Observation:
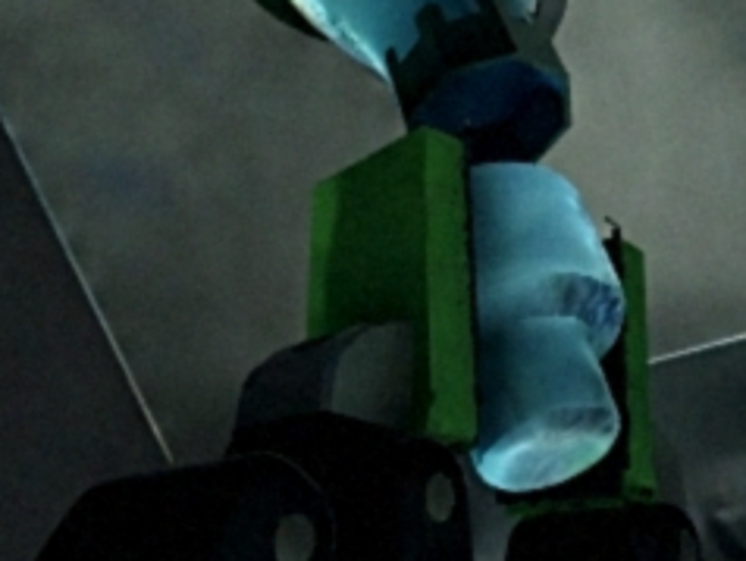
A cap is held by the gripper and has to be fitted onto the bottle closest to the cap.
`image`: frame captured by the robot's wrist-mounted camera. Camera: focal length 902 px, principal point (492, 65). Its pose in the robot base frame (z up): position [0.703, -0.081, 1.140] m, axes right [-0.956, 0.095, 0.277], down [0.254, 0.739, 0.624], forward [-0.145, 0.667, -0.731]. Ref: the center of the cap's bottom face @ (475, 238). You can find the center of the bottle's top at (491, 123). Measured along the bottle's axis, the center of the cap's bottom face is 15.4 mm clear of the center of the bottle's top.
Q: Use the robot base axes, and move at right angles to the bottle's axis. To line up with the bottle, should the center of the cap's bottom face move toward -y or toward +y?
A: -y
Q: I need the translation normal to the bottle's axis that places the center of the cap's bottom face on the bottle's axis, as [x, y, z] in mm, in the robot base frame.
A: [-7.9, -7.6, 0.0]
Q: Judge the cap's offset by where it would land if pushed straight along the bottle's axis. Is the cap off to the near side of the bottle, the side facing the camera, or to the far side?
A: far
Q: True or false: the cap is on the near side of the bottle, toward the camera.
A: False
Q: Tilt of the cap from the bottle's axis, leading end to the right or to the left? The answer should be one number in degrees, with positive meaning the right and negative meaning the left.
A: -0.6
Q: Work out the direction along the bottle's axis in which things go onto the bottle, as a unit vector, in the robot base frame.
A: [0.00, 0.00, -1.00]
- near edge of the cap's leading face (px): (446, 168)
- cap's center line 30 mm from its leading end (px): (537, 413)
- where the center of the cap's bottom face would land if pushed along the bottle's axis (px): (451, 167)
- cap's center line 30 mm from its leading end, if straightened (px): (535, 414)
